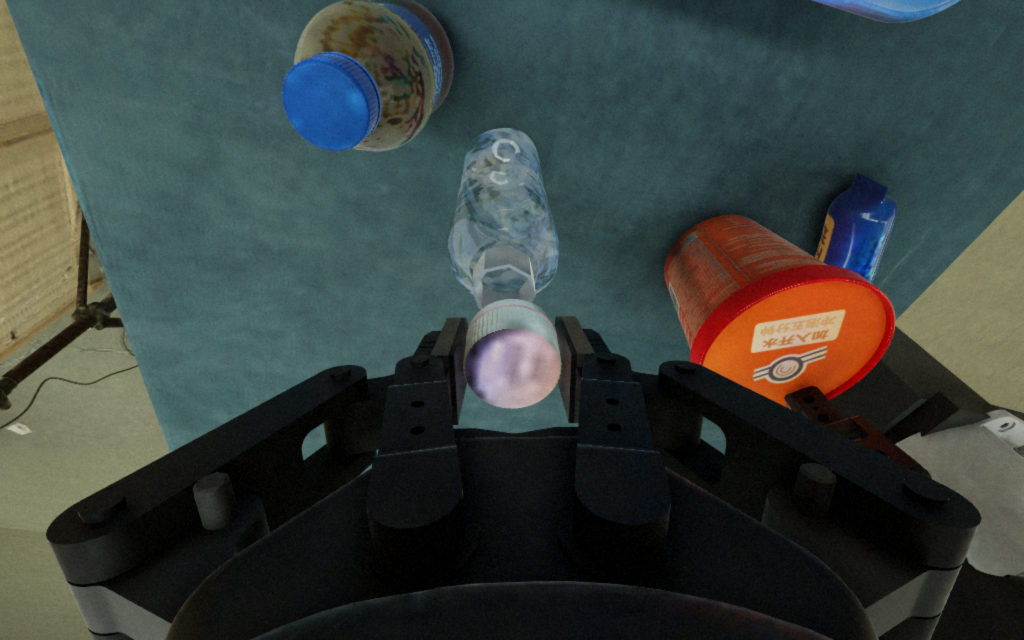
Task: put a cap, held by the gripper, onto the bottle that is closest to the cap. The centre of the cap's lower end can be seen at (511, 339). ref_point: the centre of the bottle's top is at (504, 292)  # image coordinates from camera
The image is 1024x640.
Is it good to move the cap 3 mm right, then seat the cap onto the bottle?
Not yet. That move goes the wrong way. Tilt the cap's back end 10 degrees away from the camera, pivoting on its leading end. Move the cap 3 mm left. Then push it straight on.
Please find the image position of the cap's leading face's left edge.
(466, 340)
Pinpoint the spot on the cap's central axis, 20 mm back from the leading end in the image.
(512, 371)
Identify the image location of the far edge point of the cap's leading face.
(512, 376)
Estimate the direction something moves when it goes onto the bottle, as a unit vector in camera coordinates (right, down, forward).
[-0.02, -0.60, 0.80]
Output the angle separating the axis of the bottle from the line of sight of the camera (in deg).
33 degrees
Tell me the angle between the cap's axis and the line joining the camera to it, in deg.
30 degrees
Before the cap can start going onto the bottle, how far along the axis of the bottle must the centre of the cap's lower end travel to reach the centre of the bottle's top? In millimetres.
31 mm
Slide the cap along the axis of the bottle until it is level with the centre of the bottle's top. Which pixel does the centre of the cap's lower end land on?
(510, 292)
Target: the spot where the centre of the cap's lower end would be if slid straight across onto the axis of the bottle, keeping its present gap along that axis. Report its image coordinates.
(504, 339)
